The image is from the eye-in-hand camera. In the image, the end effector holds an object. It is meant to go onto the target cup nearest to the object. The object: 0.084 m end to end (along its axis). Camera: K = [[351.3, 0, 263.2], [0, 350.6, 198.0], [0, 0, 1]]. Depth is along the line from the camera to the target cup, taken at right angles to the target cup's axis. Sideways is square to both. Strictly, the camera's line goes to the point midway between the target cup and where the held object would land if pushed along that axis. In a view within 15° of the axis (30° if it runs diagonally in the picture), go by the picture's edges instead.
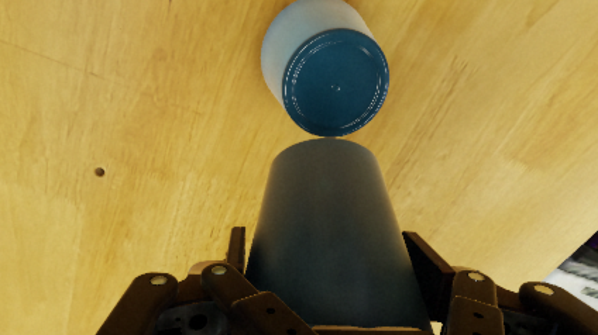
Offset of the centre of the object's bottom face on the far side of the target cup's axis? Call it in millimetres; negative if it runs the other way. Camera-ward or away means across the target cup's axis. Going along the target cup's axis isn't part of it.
28.9
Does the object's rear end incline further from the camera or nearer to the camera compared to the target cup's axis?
Further
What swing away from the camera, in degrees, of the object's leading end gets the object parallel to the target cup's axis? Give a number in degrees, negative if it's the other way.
24
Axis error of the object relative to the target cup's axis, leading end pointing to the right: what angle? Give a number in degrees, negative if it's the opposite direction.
16
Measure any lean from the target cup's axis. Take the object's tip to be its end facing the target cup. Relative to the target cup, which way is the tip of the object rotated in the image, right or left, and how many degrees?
Right, 16 degrees
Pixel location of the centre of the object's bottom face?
(322, 170)
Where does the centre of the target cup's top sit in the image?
(336, 88)
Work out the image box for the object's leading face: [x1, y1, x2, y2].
[269, 135, 378, 197]
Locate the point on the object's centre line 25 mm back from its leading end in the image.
(324, 213)
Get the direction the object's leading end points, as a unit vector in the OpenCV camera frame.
[0.06, -0.86, 0.50]
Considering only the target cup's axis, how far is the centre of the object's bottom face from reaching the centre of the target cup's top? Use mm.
21.4 mm
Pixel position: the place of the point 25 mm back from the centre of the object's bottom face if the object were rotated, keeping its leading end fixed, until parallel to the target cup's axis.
(331, 195)
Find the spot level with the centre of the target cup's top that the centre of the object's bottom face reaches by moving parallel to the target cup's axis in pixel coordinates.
(317, 153)
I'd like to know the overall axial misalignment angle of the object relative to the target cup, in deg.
28°
